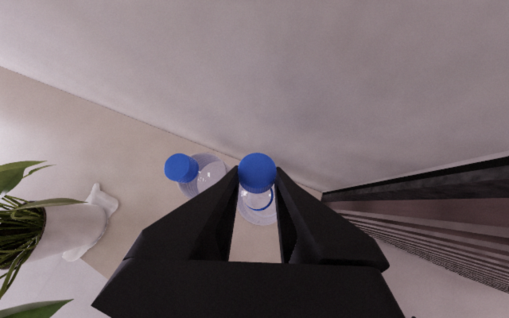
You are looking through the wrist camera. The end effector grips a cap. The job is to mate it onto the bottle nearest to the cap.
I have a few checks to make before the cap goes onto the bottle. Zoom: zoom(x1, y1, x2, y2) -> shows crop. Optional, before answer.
zoom(200, 130, 300, 230)
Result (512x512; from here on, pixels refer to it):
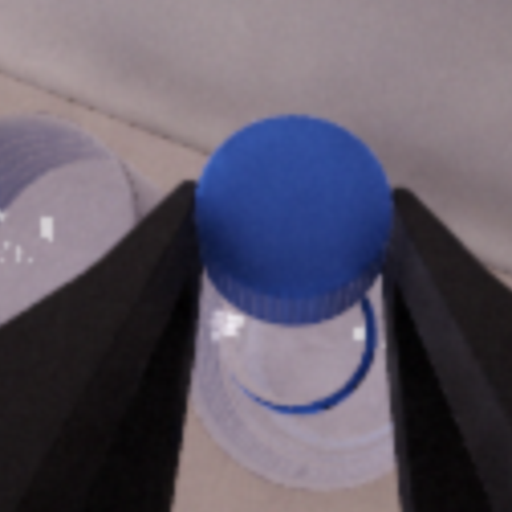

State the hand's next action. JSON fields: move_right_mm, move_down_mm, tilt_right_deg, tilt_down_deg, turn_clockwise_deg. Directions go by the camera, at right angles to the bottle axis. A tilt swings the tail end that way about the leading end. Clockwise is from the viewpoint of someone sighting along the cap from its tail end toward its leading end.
{"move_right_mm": -2.5, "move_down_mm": 13.5, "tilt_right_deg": -7, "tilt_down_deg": 12, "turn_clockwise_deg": 0}
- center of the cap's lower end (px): (292, 232)
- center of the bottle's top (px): (290, 328)
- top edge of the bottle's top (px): (290, 254)
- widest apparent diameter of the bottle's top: 152 px
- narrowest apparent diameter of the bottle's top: 143 px
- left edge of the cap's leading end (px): (198, 230)
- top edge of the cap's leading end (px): (292, 148)
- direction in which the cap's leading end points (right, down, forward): [0.00, 0.47, 0.88]
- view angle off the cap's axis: 22 degrees

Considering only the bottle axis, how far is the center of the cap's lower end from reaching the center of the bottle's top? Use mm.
Unclear from nearly end-on: roughly 15 to 30 mm. A look from the side would settle it.
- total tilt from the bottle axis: 14 degrees
